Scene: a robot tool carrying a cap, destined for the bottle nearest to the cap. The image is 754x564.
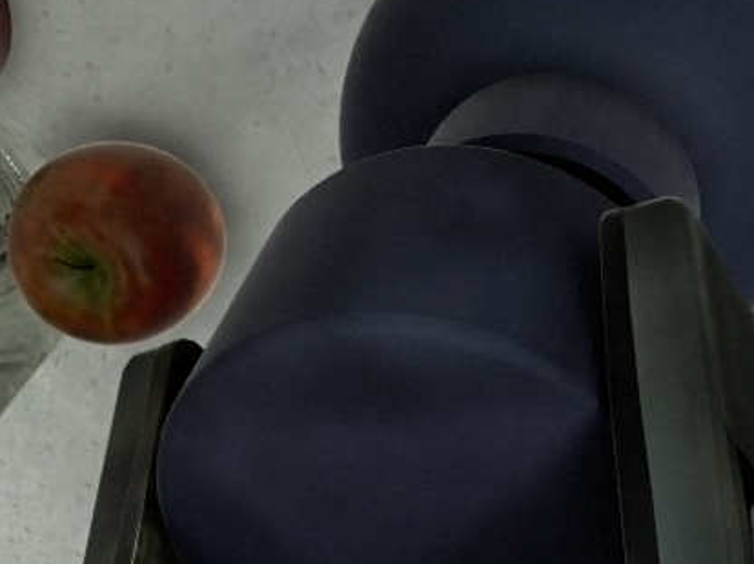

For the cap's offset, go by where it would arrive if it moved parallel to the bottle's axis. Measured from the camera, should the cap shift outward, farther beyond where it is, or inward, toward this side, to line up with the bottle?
Outward
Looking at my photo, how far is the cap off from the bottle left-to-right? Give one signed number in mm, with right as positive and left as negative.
-3.9 mm
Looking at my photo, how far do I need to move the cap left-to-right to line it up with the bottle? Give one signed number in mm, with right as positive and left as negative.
+3.9 mm
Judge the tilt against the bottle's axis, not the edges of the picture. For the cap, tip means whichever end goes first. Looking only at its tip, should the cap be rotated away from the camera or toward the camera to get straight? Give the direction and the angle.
Away from the camera, 4°
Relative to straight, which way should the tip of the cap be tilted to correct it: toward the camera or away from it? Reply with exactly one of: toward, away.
away
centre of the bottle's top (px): (525,287)
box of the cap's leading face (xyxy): [256, 139, 687, 495]
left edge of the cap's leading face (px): (258,267)
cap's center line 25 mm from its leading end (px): (416,519)
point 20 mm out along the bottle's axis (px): (490,382)
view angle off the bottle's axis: 29°
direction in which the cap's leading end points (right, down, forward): [0.19, -0.58, 0.80]
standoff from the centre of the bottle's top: 18.4 mm
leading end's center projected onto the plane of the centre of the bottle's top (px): (500,254)
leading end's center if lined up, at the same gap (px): (493,373)
